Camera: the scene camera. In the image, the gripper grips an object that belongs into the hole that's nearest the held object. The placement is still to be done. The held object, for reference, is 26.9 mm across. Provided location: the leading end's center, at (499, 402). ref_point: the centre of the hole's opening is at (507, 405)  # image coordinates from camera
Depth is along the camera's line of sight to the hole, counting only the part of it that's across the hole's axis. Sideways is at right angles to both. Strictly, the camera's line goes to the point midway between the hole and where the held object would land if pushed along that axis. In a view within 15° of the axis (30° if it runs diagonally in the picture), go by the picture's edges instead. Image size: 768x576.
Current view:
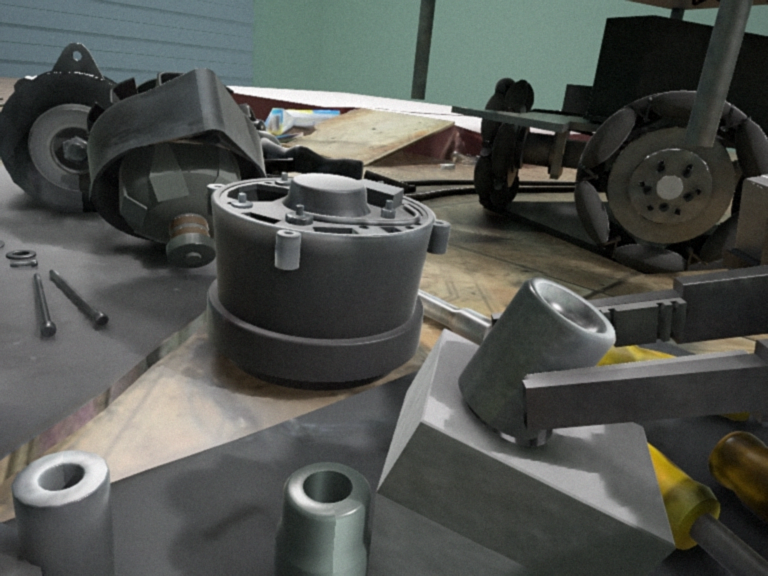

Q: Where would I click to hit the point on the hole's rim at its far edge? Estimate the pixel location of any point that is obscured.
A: (521, 384)
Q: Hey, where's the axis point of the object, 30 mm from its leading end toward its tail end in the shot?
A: (561, 321)
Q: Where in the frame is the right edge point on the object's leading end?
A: (540, 433)
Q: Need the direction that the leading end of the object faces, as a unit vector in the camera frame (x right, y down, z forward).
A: [-0.45, 0.79, 0.42]
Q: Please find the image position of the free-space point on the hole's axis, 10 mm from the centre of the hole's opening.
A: (524, 380)
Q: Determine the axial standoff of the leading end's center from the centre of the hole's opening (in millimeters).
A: 1 mm
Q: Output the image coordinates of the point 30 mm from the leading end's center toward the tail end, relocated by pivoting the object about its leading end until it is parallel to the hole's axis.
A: (556, 322)
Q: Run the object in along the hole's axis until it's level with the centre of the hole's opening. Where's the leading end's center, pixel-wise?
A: (497, 405)
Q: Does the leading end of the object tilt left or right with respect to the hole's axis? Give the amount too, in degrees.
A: left, 1.4°
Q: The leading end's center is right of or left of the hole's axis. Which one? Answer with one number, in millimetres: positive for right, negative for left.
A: -2
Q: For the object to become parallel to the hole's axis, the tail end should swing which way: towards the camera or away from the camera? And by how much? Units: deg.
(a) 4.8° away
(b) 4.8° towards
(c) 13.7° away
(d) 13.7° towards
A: b
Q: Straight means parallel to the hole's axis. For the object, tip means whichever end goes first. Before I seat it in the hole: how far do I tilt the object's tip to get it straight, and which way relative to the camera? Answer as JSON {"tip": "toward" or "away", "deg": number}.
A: {"tip": "away", "deg": 4.8}
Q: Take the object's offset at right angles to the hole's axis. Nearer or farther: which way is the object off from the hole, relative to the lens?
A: Nearer
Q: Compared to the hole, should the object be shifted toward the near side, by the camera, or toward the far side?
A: Toward the far side, 3 mm.
